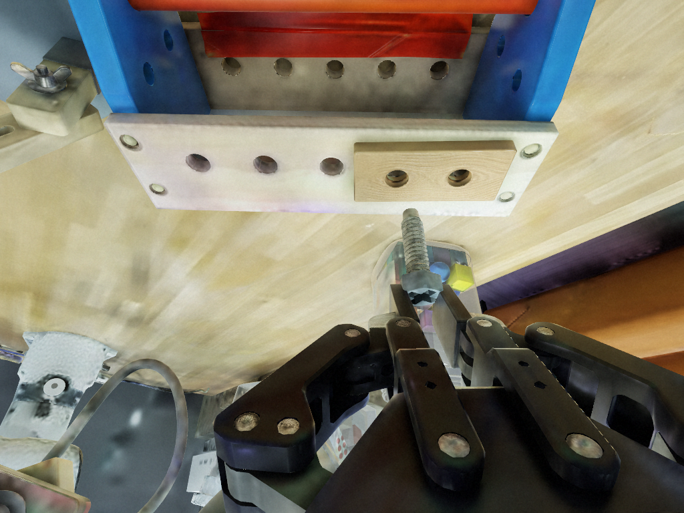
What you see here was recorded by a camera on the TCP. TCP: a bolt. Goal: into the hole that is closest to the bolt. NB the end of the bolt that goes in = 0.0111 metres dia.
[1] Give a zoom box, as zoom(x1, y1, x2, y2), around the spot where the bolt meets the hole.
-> zoom(330, 130, 490, 290)
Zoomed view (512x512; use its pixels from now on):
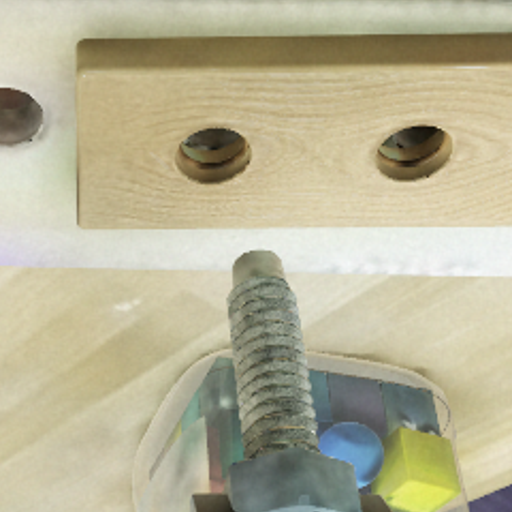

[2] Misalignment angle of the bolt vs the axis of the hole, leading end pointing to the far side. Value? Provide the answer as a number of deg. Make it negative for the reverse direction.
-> -1
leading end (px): [256, 263]

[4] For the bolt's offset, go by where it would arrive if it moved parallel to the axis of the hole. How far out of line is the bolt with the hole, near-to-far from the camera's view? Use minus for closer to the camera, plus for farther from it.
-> -1 mm
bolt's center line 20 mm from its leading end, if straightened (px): [267, 359]
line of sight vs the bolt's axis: 51°
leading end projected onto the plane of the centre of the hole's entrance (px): [243, 147]
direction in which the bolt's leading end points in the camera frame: [0.00, -0.84, 0.55]
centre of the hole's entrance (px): [213, 156]
